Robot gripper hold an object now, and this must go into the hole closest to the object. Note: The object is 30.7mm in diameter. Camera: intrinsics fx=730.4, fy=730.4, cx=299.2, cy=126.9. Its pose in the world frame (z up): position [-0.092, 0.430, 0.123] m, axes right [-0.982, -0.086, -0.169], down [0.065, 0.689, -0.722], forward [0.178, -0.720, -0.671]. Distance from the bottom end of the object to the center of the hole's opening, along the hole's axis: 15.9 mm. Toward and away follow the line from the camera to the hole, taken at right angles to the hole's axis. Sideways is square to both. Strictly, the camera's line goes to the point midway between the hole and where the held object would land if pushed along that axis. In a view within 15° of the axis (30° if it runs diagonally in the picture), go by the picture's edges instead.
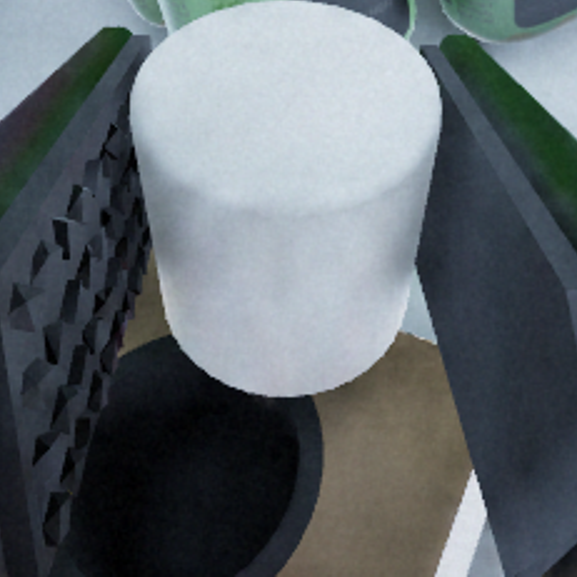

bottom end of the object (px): (285, 285)
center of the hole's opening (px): (177, 461)
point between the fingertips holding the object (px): (285, 133)
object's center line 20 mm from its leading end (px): (285, 181)
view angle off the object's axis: 33°
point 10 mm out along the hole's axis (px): (154, 427)
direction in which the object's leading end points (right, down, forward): [-0.01, 0.72, 0.70]
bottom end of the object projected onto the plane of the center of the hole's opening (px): (306, 349)
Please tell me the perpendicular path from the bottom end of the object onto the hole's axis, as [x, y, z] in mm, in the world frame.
[15.8, 15.9, 0.0]
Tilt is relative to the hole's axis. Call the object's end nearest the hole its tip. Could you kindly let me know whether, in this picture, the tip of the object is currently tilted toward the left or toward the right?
The tip is tilted toward the left.
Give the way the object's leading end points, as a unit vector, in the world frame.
[0.19, -0.01, -0.98]
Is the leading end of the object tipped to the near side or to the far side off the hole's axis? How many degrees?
6° to the far side
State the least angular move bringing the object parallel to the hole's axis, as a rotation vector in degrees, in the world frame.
[1, 11, 0]
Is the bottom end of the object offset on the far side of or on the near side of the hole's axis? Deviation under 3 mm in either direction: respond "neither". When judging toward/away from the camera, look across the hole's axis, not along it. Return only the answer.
far side
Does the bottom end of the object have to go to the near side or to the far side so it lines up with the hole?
near side
